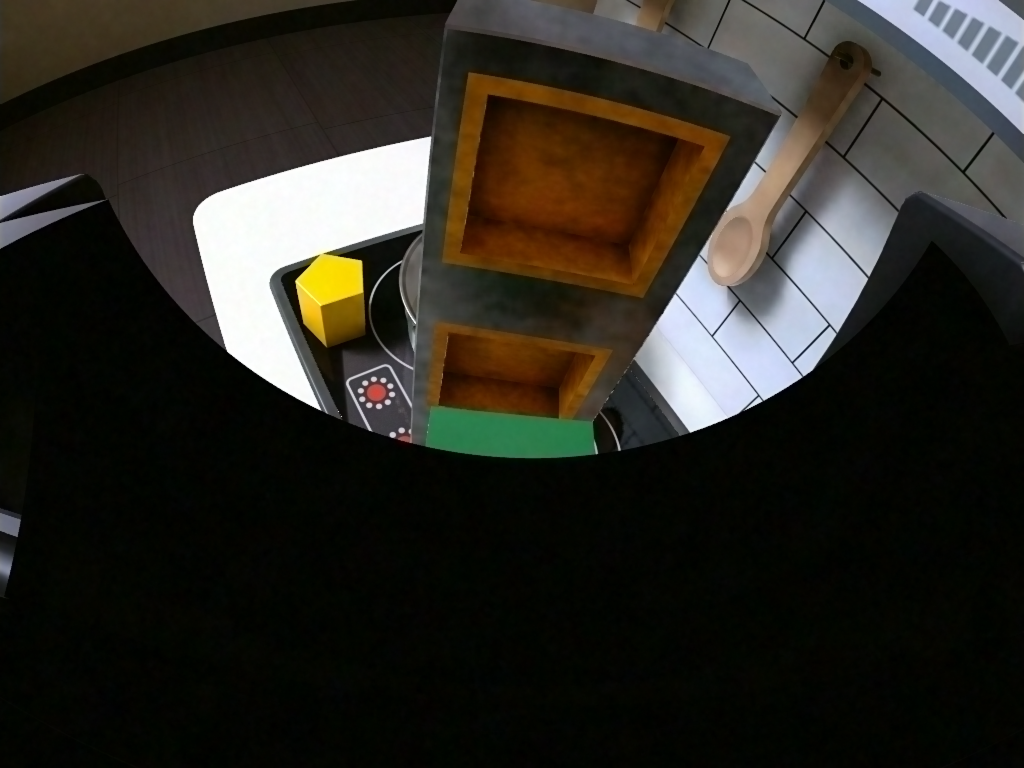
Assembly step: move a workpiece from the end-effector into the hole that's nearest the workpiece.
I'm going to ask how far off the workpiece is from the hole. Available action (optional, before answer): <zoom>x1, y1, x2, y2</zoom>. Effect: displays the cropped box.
<zoom>300, 230, 650, 580</zoom>
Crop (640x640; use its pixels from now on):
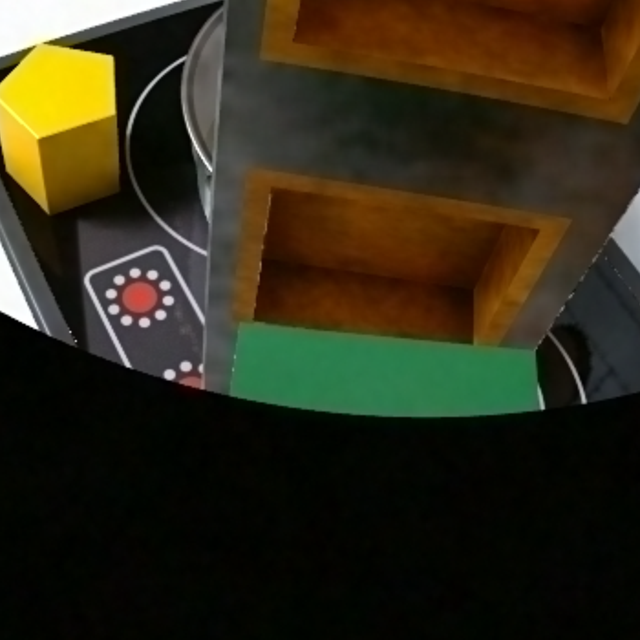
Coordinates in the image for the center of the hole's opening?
(384, 279)
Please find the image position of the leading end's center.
(373, 409)
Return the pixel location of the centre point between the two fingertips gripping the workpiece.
(369, 435)
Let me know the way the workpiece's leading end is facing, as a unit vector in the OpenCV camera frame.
[0.03, -0.79, 0.61]
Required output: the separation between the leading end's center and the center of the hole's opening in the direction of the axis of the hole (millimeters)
25 mm
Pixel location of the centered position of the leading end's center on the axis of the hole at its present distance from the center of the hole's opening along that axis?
(374, 423)
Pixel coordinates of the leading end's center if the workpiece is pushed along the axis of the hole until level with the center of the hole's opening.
(383, 262)
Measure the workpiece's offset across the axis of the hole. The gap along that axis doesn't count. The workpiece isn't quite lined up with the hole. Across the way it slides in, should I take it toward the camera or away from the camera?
away
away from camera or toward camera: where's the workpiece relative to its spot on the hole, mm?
toward camera, 5 mm
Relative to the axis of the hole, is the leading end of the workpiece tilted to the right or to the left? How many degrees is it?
Left, 1°
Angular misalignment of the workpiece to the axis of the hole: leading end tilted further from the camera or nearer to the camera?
Further
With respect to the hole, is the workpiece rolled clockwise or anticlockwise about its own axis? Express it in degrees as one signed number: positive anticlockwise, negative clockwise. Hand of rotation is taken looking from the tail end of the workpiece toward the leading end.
4
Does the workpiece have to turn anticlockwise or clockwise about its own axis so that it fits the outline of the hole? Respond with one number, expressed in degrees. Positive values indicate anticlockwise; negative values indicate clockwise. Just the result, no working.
-4
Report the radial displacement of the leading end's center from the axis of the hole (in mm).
5 mm
